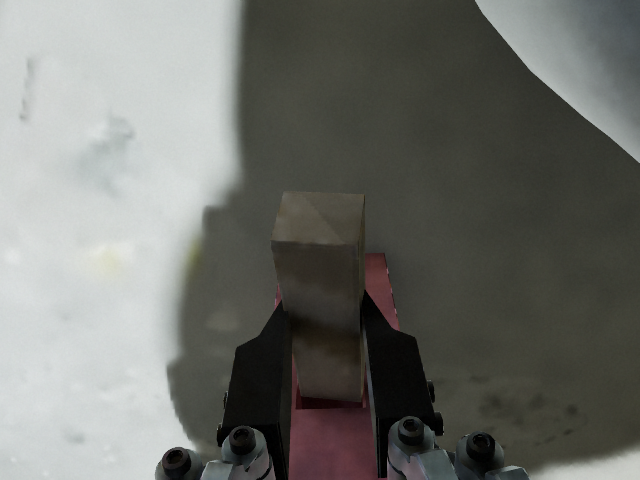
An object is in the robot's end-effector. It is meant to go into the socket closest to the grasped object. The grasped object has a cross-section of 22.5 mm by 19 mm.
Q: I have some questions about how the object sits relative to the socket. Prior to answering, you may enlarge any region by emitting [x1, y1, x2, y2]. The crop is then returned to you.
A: [200, 130, 530, 460]
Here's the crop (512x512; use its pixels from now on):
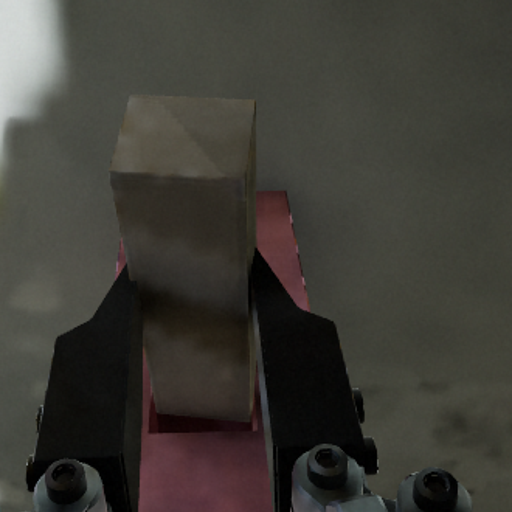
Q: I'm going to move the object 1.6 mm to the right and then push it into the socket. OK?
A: Not yet. That move goes the wrong way. Swing the object's back end 18° away from the viewer, pivoting on its leading end. Twist it 9° anticlockwise, as seen from its back end. Shift the object 1.6 mm to the left. Then guide it straight in.
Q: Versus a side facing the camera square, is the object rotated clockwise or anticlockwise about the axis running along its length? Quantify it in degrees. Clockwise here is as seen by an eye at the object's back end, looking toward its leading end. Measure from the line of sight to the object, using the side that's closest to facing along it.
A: clockwise, 12°
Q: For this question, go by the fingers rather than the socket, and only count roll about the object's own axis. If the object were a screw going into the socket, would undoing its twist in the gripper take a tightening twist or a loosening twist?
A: It would take a loosening twist of 10 degrees.
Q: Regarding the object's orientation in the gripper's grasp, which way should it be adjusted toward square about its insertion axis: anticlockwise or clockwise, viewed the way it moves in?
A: Anticlockwise
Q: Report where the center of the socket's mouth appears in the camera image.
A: (202, 397)
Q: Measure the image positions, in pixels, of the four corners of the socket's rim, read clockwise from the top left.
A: (152, 368), (251, 365), (257, 430), (148, 433)
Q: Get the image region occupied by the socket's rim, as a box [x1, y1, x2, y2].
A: [148, 365, 257, 433]
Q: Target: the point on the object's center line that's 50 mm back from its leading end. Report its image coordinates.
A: (196, 257)
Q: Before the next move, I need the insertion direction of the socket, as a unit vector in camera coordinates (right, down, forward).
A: [0.05, 0.88, 0.48]
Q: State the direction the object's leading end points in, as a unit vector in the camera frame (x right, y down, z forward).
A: [0.07, 0.69, 0.72]
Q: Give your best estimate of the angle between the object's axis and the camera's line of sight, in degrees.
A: 29°
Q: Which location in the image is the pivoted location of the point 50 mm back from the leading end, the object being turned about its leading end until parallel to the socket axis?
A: (199, 206)
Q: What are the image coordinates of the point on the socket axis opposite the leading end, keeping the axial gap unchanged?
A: (201, 384)
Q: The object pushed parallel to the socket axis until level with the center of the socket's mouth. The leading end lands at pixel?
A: (208, 395)
